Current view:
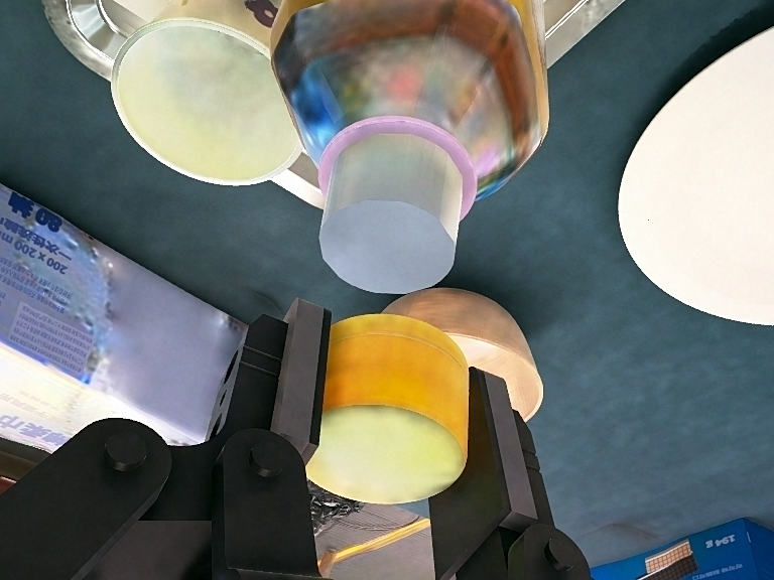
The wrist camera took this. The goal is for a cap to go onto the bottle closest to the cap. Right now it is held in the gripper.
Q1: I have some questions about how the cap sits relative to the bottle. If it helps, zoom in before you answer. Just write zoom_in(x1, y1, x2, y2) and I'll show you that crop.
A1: zoom_in(160, 70, 640, 550)
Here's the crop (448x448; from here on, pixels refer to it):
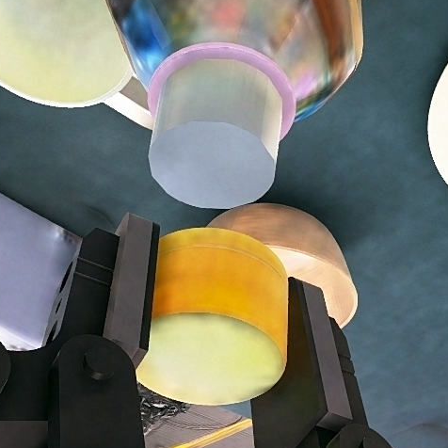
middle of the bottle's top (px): (211,168)
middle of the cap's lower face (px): (211,280)
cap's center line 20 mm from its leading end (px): (203,360)
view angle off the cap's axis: 50°
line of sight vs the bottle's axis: 47°
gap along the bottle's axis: 18.0 mm

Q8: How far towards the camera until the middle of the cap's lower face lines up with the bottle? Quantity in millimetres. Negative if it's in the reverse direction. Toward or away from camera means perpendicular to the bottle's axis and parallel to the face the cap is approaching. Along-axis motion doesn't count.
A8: 15.0

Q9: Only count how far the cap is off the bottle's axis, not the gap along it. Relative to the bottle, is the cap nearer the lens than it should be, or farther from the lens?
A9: Farther

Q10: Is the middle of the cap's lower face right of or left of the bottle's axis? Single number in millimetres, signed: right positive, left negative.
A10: 3.2

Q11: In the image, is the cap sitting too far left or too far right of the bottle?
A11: Right

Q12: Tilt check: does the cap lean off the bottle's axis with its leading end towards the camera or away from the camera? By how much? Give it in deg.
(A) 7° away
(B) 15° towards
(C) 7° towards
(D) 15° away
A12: A

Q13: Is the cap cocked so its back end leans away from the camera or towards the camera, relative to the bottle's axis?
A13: towards

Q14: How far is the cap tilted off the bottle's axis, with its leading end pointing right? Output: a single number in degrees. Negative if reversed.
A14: -1
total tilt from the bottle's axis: 7°
